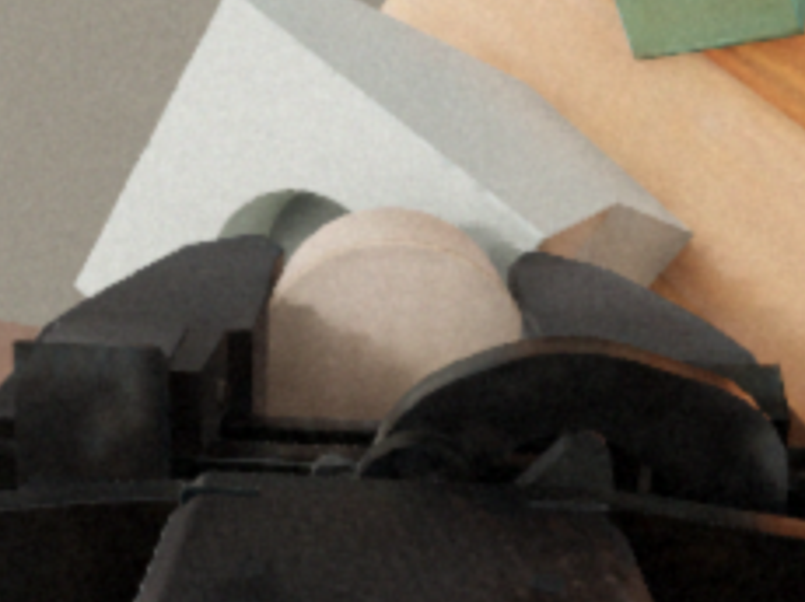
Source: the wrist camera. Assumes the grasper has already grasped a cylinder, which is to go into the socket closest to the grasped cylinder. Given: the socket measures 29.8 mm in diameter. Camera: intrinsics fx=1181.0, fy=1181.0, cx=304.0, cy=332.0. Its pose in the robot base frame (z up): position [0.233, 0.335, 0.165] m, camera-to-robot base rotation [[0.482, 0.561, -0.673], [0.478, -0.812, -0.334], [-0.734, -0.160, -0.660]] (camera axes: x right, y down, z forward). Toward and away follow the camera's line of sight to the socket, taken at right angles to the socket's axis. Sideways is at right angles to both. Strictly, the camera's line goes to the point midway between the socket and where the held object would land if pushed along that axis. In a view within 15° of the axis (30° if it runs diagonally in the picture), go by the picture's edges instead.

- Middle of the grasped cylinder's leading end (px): [388, 324]
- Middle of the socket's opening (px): [297, 298]
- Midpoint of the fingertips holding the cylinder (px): [389, 336]
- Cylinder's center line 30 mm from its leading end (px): [390, 386]
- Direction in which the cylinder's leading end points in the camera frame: [0.06, -0.21, 0.98]
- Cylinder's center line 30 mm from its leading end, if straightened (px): [264, 388]
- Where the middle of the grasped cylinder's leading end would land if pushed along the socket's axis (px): [418, 309]
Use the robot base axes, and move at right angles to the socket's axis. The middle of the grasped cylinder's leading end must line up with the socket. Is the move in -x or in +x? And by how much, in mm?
-x, 14.2 mm
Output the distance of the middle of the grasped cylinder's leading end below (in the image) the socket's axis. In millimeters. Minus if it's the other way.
+8.0
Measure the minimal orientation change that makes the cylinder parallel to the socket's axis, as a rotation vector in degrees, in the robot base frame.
[11, -21, -9]
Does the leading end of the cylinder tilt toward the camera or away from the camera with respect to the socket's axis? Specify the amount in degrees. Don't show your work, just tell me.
Away, 24°
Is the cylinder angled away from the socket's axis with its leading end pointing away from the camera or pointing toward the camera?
Away
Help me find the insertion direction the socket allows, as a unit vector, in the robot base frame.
[-0.46, 0.13, -0.88]
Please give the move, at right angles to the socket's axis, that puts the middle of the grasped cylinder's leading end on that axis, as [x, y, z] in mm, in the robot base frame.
[-14.2, -9.0, 6.2]
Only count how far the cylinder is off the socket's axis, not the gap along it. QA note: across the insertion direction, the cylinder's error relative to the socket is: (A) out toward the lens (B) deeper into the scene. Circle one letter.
A
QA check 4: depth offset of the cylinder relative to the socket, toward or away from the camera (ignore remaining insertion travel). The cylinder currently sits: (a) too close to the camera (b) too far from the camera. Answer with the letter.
a
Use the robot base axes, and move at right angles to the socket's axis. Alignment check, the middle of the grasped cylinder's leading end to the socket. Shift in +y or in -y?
-y
